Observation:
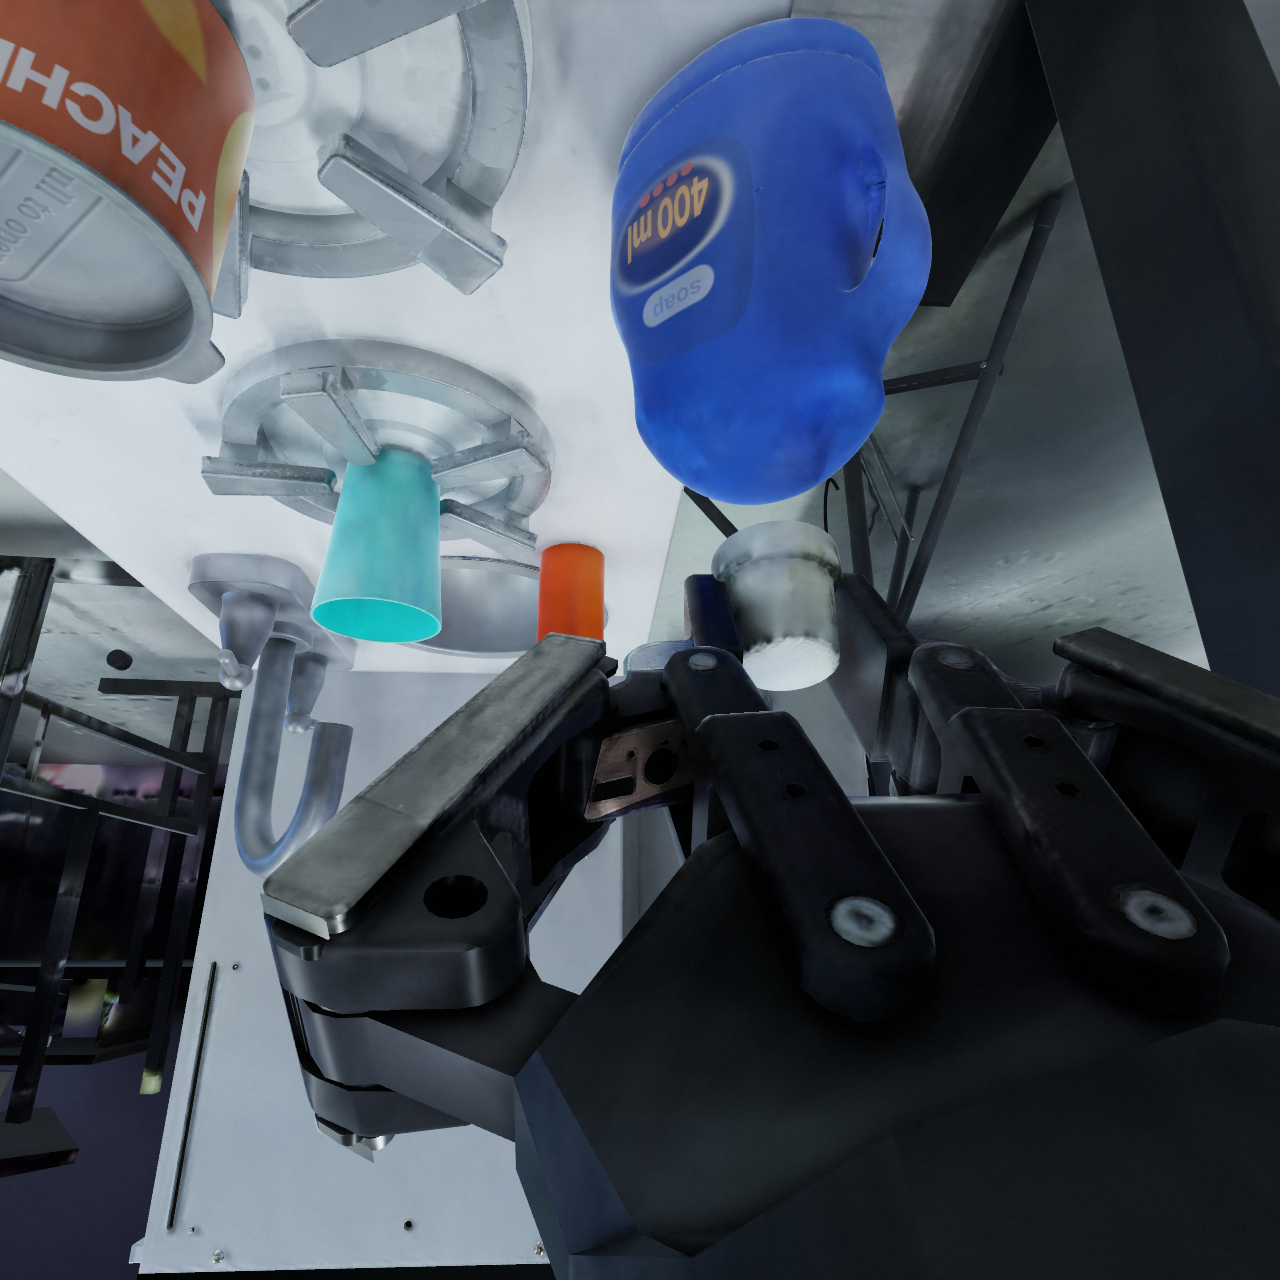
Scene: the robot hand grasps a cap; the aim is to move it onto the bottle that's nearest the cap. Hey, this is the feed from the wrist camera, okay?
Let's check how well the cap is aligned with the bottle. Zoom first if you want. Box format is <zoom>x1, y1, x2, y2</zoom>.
<zoom>610, 390, 930, 710</zoom>
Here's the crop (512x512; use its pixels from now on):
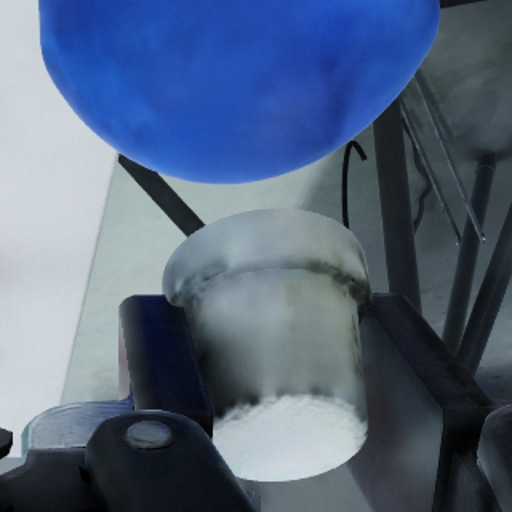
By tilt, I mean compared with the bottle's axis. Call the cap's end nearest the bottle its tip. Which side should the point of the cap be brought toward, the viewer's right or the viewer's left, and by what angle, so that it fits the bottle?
The viewer's right, 2.9°
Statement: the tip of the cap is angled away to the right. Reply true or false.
false
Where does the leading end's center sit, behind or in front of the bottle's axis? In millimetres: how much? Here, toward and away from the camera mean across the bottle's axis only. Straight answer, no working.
in front, 1.6 mm
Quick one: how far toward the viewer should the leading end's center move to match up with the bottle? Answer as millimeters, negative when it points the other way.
-1.6
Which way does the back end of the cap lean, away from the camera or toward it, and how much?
Toward the camera, 12.9 degrees.
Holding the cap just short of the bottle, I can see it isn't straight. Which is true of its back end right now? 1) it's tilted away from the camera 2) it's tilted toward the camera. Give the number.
2
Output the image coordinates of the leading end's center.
(262, 274)
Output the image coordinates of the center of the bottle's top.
(257, 158)
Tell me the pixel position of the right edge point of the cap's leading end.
(365, 261)
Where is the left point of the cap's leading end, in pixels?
(161, 286)
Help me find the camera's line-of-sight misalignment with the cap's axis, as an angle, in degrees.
51.8 deg
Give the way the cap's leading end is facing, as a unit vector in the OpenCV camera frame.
[-0.01, -0.83, 0.55]
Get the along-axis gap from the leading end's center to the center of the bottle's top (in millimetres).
17.6 mm
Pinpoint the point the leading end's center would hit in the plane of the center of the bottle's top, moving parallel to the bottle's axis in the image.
(254, 152)
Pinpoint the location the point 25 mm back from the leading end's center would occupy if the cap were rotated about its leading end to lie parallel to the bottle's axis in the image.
(274, 463)
